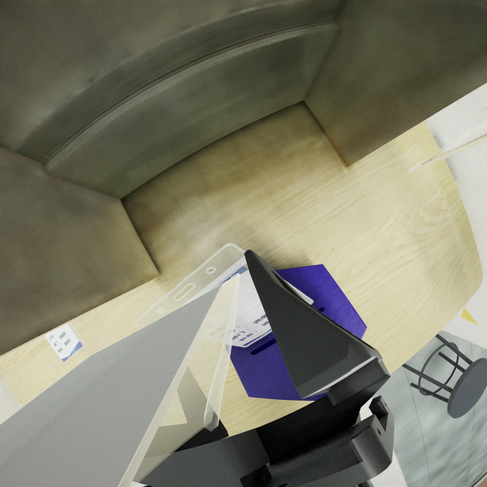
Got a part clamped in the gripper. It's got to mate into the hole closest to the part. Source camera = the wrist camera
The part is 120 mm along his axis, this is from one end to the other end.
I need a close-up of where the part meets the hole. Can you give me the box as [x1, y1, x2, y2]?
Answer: [150, 160, 410, 420]
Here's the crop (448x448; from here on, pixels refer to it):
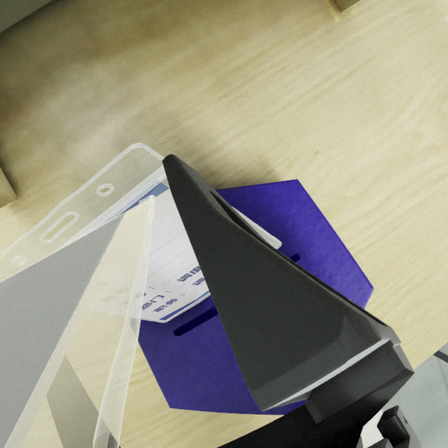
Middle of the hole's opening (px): [235, 298]
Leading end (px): [222, 286]
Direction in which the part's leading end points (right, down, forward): [0.54, 0.42, 0.73]
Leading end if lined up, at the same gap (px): [231, 297]
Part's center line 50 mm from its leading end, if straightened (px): [183, 275]
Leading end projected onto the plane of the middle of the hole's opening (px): [226, 288]
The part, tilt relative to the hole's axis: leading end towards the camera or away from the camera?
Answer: Towards
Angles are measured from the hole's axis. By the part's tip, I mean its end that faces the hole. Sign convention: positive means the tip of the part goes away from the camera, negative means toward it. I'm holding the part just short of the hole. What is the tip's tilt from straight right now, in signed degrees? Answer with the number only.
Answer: -7.5
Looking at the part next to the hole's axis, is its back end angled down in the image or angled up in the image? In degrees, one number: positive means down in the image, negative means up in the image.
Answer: -1.6
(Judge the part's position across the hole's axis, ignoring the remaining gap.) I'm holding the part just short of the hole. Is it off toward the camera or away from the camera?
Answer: It's off away from the camera.
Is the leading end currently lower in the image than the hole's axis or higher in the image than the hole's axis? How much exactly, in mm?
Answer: Higher, 4 mm
